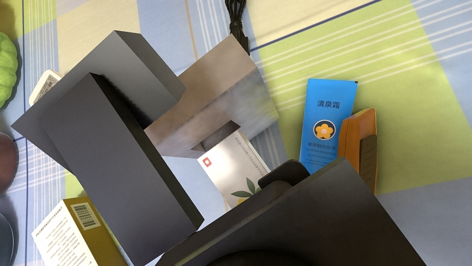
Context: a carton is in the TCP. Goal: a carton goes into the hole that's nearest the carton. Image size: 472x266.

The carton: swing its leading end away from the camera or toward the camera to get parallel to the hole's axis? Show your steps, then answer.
If it were straight, the carton would be seen about 74° from end-on
It's seen about 87° from end-on
Its back end leans 87 - 74 = 13° away from the camera, so its leading end points toward the camera
=> away
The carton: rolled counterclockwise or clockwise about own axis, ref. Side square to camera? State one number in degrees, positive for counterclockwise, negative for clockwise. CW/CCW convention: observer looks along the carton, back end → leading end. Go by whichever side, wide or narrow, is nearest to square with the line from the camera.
11
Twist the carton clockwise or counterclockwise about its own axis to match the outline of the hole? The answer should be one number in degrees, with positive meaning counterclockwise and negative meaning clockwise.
3
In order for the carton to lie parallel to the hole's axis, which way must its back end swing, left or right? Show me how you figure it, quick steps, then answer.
Leading end at (220, 143)
30 mm back along its center line: (243, 175)
If it were straight, that would be at (240, 177)
The difference has a component of 2.8 px right
At about 1.36 px/mm, that's 2.8 / 1.36 = 2.1 mm
Its back end leans asin(2.1 / 30) = 4° that way, so its leading end points left
=> left
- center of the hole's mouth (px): (217, 137)
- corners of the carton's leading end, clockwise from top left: (196, 159), (237, 129), (240, 129), (206, 155)
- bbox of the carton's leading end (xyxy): [196, 129, 240, 159]
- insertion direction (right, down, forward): [-0.52, -0.81, 0.28]
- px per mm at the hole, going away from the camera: 0.4
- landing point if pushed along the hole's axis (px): (216, 137)
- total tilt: 13 degrees
